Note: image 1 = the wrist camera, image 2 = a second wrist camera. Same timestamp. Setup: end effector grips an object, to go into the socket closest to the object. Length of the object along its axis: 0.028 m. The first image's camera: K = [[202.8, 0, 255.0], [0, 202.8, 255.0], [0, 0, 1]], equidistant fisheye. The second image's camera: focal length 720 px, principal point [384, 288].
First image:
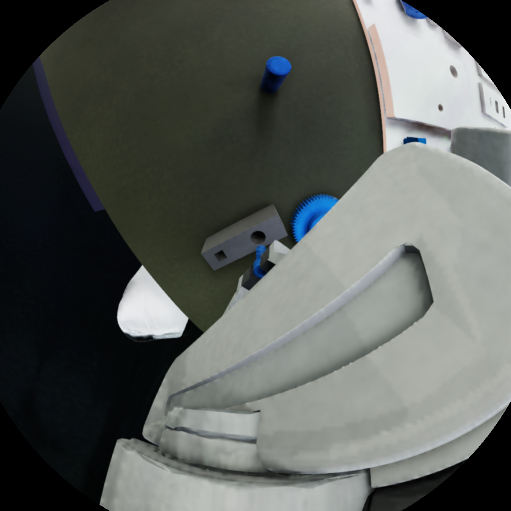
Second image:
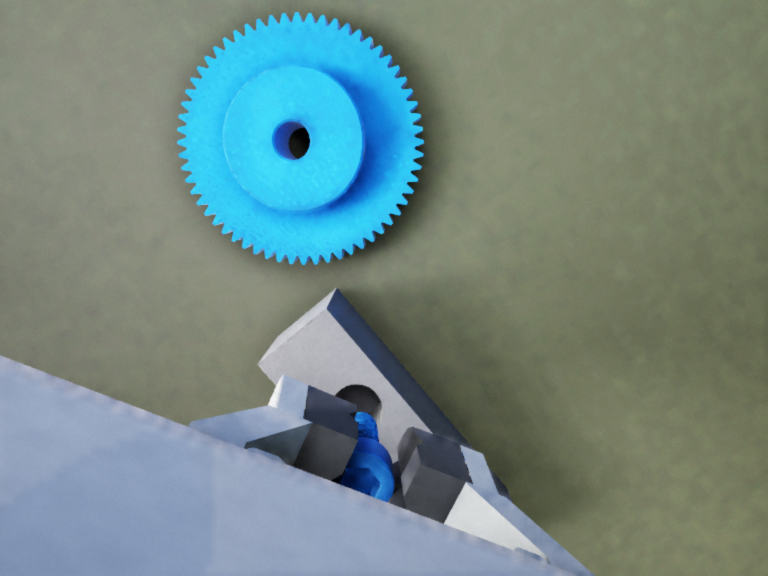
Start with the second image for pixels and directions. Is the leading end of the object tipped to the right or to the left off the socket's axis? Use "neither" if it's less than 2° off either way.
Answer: Left
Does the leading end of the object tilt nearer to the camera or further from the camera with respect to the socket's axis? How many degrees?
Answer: Nearer, 0.5°
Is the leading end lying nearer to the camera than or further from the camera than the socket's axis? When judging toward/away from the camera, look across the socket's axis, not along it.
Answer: Nearer
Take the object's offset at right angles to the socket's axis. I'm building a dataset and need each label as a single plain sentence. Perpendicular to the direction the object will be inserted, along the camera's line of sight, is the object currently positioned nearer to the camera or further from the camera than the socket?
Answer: It is positioned nearer to the camera.
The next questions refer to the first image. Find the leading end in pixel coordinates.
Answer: [261, 249]
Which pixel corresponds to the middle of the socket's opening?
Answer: [258, 237]
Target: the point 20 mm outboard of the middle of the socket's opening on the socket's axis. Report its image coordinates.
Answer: [259, 249]
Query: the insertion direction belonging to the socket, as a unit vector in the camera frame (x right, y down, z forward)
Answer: [-0.05, -0.51, 0.86]
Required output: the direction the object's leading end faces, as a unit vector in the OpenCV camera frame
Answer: [-0.02, -0.55, 0.83]
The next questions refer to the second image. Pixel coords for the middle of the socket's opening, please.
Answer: [356, 410]
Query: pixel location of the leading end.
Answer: [358, 428]
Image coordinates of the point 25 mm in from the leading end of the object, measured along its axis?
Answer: [359, 479]
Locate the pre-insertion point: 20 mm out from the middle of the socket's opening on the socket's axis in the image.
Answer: [351, 441]
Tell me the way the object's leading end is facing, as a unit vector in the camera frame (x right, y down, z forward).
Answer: [-0.04, -0.17, 0.98]
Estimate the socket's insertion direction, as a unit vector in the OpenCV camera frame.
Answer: [0.01, -0.15, 0.99]
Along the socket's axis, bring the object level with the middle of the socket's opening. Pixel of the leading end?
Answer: [362, 403]
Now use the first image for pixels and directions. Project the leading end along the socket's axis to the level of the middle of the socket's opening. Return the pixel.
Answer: [259, 239]
